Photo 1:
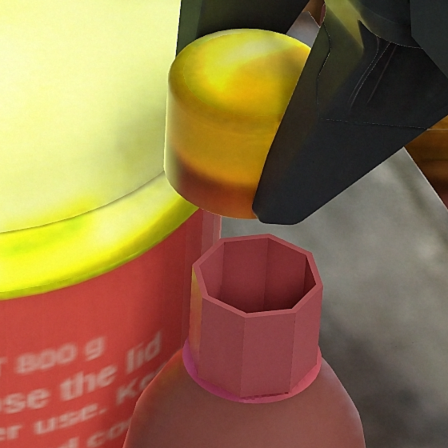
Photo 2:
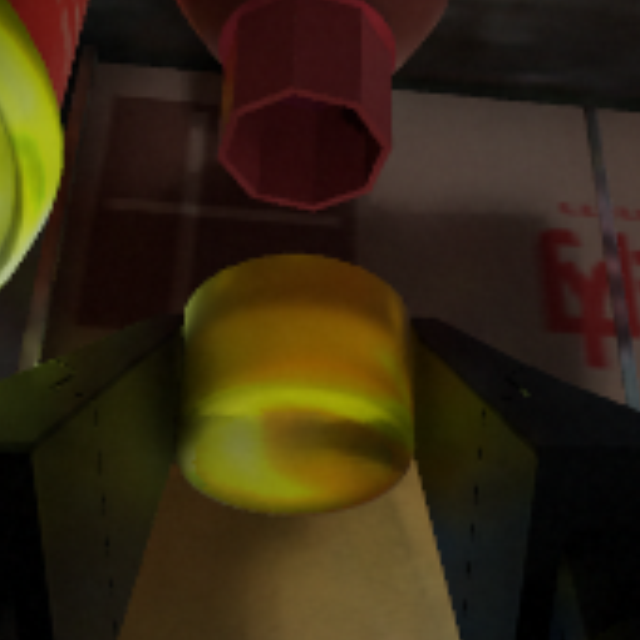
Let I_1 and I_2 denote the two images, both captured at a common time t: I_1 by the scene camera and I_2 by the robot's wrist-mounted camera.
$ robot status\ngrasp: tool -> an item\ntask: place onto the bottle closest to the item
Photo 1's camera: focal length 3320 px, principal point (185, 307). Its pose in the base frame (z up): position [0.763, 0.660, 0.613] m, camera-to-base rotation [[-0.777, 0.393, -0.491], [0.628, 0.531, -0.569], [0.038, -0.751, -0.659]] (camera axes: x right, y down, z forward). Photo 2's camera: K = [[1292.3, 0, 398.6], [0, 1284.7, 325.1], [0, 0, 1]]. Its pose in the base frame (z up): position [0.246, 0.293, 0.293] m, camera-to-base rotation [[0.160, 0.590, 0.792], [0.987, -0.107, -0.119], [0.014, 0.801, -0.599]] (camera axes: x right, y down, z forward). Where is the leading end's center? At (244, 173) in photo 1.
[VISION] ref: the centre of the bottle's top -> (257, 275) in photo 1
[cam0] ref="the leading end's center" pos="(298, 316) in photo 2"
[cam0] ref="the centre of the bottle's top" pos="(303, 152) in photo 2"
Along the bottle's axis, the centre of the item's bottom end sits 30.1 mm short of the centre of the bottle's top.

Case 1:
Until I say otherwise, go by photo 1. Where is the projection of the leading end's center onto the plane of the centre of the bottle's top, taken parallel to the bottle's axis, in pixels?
(237, 281)
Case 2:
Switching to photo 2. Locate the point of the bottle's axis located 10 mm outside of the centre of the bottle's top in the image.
(302, 197)
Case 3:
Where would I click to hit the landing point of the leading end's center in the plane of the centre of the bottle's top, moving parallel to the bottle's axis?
(304, 173)
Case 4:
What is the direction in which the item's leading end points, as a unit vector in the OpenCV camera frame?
[-0.02, -0.80, 0.60]
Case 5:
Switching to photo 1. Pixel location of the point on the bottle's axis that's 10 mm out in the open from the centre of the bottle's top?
(259, 239)
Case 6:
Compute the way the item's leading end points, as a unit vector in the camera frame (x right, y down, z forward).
[-0.04, 0.75, 0.67]
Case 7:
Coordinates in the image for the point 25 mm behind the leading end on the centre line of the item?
(250, 79)
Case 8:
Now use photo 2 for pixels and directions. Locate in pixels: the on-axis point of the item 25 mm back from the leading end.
(294, 456)
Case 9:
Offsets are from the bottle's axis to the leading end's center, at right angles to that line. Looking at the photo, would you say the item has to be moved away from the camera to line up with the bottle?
No
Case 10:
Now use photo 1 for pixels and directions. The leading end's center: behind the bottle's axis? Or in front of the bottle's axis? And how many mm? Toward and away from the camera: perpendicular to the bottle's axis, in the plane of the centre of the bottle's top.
in front, 2.5 mm
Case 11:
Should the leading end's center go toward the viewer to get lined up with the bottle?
no
